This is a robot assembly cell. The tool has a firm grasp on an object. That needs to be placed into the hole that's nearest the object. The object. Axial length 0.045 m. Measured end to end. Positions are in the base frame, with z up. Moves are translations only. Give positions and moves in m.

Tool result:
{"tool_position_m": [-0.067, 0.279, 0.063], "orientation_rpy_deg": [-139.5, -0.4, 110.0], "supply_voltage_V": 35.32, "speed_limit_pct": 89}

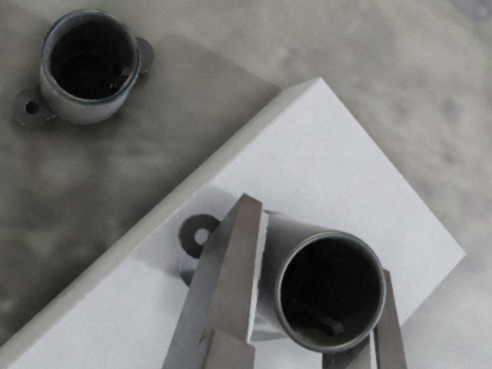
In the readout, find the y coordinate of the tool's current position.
0.279
